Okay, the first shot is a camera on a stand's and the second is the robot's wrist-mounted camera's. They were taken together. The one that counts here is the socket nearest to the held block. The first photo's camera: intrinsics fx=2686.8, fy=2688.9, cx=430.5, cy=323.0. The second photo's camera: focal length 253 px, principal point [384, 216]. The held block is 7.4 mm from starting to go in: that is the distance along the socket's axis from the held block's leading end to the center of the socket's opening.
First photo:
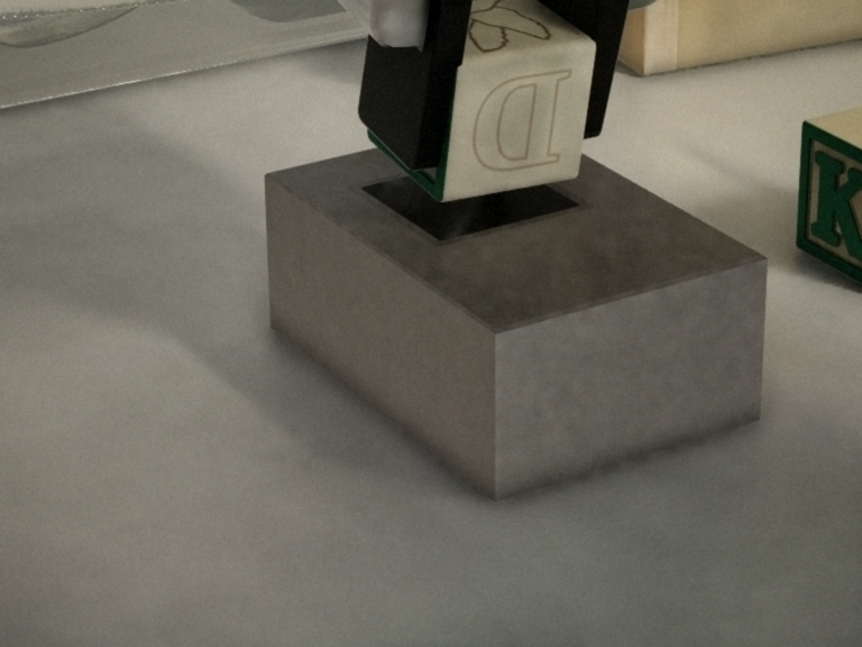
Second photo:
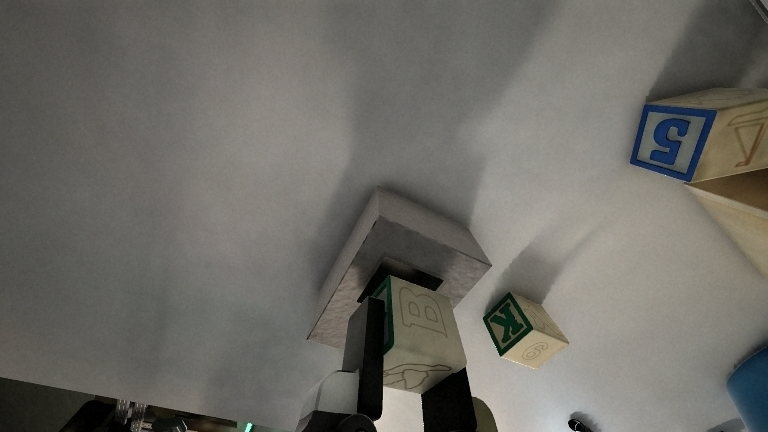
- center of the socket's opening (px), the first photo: [469, 196]
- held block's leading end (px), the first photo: [471, 159]
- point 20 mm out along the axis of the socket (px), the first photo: [468, 99]
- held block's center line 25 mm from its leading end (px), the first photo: [485, 41]
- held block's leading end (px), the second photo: [402, 303]
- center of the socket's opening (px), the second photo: [399, 291]
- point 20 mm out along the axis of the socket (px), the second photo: [403, 326]
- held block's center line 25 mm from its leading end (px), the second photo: [408, 360]
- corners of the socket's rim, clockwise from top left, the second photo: [385, 256], [444, 280], [411, 320], [356, 301]
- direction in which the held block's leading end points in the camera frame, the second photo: [-0.03, -0.58, 0.81]
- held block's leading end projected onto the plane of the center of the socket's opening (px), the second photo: [400, 291]
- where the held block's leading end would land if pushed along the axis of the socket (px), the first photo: [471, 195]

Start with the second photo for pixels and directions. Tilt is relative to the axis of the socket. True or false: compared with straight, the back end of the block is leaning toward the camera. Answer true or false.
false

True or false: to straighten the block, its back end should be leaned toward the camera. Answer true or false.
true

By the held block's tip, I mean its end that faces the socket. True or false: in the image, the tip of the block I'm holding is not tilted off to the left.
True

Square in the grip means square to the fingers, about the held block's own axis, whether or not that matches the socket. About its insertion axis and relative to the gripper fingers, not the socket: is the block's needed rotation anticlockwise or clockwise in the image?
anticlockwise

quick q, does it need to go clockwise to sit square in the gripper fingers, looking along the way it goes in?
no

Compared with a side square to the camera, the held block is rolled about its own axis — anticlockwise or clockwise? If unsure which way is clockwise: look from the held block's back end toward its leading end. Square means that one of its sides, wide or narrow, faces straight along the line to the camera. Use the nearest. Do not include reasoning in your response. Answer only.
clockwise
